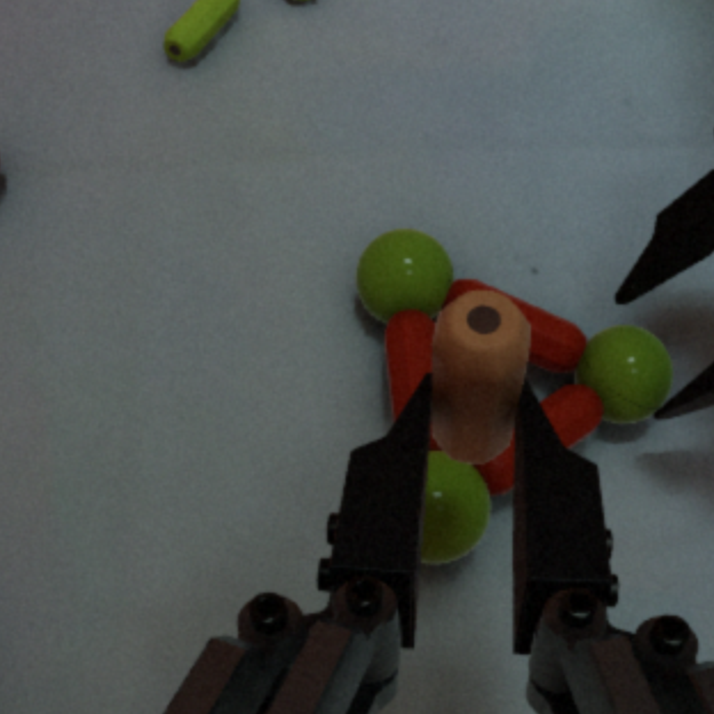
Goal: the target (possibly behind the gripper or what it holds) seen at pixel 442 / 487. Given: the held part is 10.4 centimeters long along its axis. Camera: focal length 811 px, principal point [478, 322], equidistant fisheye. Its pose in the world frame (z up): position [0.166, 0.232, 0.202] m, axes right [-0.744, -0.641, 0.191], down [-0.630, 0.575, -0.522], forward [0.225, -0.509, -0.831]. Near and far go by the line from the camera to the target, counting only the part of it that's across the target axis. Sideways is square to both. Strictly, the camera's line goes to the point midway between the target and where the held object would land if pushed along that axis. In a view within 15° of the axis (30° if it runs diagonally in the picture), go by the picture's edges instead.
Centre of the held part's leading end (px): [467, 479]
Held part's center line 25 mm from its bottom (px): [471, 440]
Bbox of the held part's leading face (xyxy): [411, 428, 522, 531]
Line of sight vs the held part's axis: 21°
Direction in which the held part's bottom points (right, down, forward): [-0.05, 0.53, 0.84]
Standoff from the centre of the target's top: 20.2 mm
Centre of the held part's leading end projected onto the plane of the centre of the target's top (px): [454, 504]
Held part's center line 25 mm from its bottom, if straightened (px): [486, 441]
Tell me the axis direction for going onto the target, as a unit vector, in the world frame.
[0.00, 0.00, -1.00]
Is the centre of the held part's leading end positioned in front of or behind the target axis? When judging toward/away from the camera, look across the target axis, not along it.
In front
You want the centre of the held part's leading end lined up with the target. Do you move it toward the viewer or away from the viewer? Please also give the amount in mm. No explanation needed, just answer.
2.9 mm away
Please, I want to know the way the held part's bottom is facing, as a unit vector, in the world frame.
[-0.11, -0.09, -0.99]
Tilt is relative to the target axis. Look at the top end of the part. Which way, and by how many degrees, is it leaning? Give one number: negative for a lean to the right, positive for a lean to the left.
+8°
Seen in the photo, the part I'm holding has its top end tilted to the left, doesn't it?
Yes
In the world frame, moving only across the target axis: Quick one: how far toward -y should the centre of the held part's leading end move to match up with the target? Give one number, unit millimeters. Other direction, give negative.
1.2
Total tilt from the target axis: 8°
